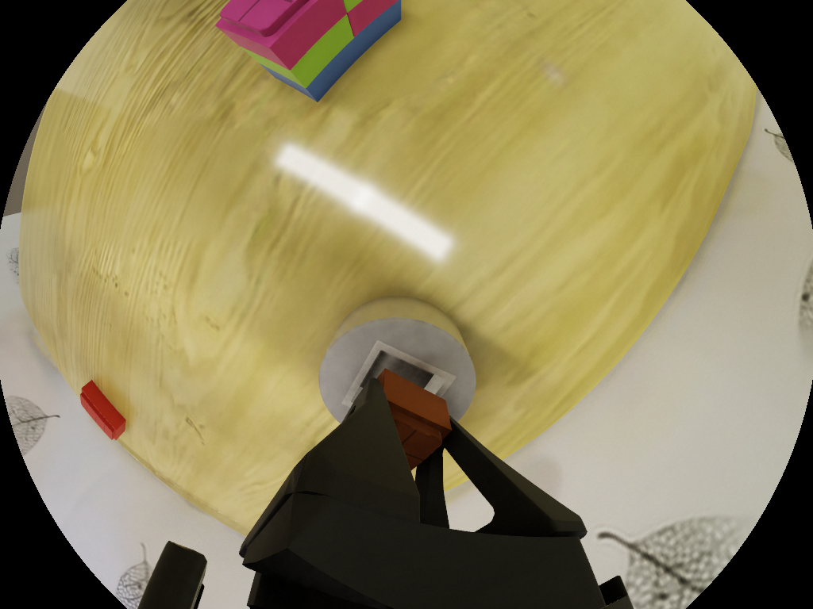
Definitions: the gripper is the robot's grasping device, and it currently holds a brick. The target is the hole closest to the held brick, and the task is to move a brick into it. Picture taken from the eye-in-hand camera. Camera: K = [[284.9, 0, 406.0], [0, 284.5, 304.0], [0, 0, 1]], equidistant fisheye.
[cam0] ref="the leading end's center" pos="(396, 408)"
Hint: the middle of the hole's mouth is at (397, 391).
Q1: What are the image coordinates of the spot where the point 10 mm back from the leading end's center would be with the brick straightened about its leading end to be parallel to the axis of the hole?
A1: (395, 423)
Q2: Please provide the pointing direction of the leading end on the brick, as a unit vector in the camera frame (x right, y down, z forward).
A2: [-0.03, -0.34, 0.94]
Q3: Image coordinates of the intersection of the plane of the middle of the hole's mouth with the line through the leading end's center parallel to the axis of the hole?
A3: (396, 399)
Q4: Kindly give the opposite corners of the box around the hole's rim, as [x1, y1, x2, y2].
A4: [350, 349, 446, 426]
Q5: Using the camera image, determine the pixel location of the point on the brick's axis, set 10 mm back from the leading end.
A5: (396, 424)
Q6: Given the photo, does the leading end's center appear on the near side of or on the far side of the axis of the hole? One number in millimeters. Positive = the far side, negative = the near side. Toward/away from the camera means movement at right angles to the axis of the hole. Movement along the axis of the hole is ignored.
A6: +4.4
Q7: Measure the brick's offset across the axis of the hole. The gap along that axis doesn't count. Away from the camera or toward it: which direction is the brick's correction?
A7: Toward the camera.
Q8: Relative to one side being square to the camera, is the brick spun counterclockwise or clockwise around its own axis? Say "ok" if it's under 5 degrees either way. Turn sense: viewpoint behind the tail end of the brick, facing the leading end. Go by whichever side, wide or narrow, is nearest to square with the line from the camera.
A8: Clockwise
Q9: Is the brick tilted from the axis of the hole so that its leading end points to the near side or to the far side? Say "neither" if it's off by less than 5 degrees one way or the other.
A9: neither
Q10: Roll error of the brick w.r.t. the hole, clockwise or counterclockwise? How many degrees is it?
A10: Clockwise, 6 degrees
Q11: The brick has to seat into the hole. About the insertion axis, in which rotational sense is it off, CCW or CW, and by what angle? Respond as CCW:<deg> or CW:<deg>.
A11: CW:6
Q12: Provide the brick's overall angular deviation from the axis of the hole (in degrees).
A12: 1 degree
